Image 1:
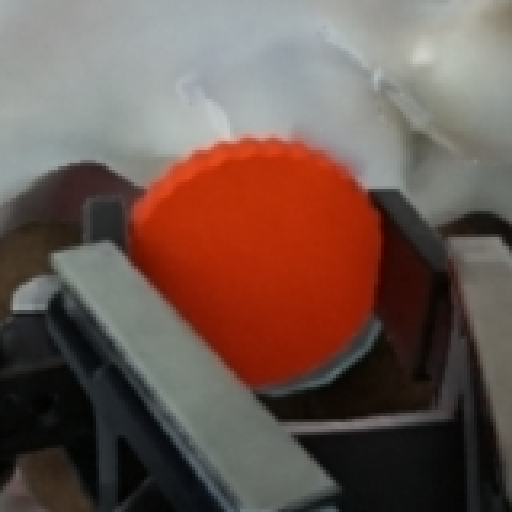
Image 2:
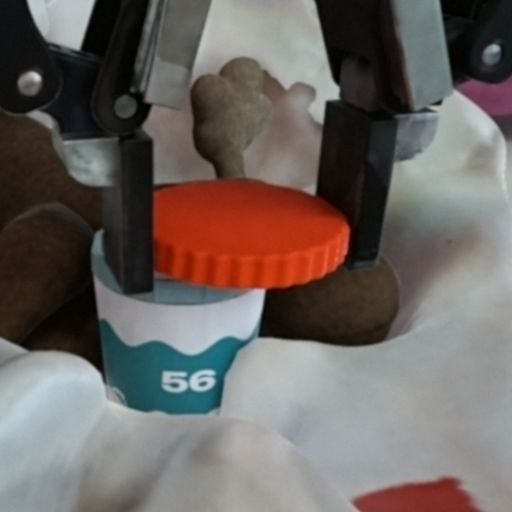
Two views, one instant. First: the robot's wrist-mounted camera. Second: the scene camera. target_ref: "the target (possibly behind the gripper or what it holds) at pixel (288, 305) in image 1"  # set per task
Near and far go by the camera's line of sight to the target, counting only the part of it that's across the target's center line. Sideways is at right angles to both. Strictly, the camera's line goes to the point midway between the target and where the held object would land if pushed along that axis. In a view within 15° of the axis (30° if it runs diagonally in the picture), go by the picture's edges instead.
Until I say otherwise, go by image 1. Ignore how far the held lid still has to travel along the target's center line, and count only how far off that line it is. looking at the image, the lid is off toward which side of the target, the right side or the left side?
the left side
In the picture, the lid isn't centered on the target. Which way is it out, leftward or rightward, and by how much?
Leftward, 3.4 mm
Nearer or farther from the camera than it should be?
nearer
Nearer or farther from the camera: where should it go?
farther
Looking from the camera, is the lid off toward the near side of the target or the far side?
Near side
